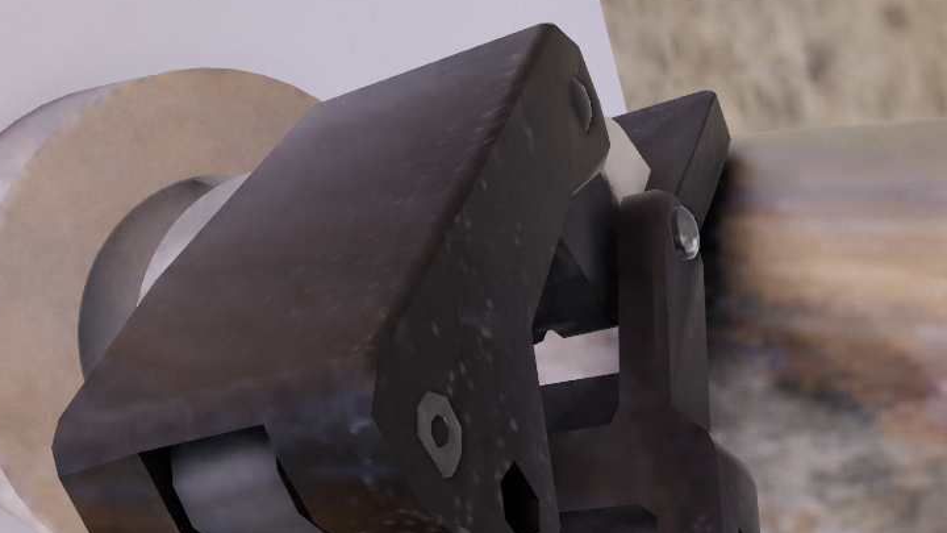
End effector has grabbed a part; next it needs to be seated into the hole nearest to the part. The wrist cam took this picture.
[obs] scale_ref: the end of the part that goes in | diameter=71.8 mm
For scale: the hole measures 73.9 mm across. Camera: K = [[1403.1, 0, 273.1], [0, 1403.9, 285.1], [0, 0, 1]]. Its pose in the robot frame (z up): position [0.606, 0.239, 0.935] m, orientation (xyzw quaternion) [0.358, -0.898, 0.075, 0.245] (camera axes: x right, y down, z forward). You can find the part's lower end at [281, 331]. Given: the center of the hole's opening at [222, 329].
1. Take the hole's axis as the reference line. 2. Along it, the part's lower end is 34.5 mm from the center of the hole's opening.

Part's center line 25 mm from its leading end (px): [342, 342]
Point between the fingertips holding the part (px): [766, 374]
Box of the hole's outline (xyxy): [78, 174, 352, 481]
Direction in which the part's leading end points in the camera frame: [-0.48, -0.06, 0.87]
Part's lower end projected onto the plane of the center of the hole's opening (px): [209, 320]
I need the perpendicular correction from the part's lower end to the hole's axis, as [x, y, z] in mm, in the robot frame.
[-3.9, -0.9, 0.0]
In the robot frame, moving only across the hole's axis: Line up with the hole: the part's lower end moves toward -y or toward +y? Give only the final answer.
-y
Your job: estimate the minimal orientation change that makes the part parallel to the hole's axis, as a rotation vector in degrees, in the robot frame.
[1, 0, 0]
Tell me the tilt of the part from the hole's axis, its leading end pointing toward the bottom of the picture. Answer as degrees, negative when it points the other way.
-1
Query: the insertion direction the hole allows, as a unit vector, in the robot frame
[0.00, 0.00, -1.00]
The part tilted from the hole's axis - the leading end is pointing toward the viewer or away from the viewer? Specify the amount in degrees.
0°
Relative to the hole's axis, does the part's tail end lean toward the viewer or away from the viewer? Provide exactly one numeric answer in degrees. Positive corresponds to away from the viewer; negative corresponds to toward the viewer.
0
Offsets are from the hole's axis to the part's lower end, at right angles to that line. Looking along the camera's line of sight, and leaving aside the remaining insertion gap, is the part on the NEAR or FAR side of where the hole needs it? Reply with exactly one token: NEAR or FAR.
NEAR
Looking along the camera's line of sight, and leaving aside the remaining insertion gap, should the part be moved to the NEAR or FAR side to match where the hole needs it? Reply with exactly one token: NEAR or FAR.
FAR
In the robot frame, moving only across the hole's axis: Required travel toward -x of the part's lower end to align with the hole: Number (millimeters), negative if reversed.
3.9
